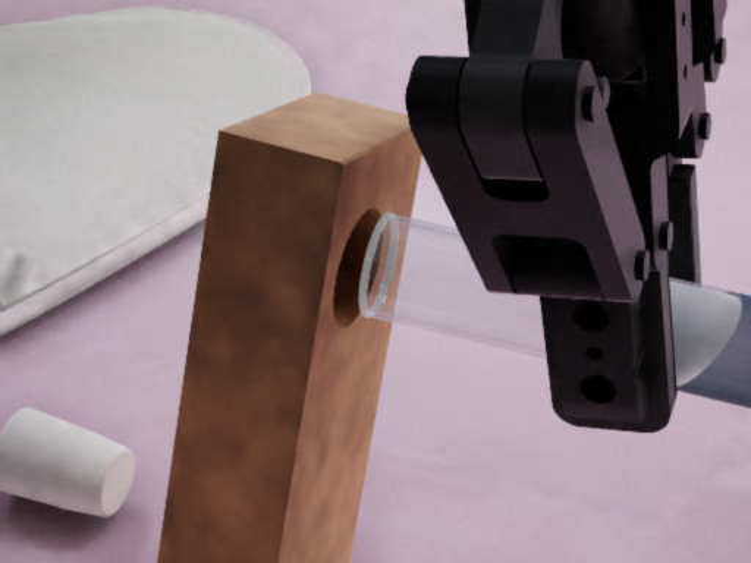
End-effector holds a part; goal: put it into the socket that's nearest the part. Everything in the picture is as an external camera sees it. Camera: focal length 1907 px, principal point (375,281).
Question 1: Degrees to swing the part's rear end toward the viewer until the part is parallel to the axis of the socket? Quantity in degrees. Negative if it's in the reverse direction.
5

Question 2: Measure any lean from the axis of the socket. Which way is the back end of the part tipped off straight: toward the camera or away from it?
The back end is tipped away from the camera.

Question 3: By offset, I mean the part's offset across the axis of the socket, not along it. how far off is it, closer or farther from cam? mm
farther, 2.9 mm

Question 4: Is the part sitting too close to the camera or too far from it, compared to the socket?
Too far

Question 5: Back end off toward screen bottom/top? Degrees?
Toward screen top, 2°

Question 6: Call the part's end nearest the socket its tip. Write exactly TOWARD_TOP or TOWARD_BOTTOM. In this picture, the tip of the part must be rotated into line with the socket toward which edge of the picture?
TOWARD_TOP

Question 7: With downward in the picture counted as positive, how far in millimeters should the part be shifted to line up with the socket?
+1.7 mm

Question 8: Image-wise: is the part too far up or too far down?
Too far up
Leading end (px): (375,263)
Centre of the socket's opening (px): (358,268)
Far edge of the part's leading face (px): (386,267)
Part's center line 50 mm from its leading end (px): (628,323)
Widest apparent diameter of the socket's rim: 124 px
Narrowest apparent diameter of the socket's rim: 38 px
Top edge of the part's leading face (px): (387,211)
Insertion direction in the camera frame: [-0.92, -0.26, 0.30]
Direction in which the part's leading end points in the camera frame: [-0.95, -0.22, 0.22]
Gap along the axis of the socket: 2.0 mm
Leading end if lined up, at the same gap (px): (368,271)
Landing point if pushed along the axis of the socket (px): (365,261)
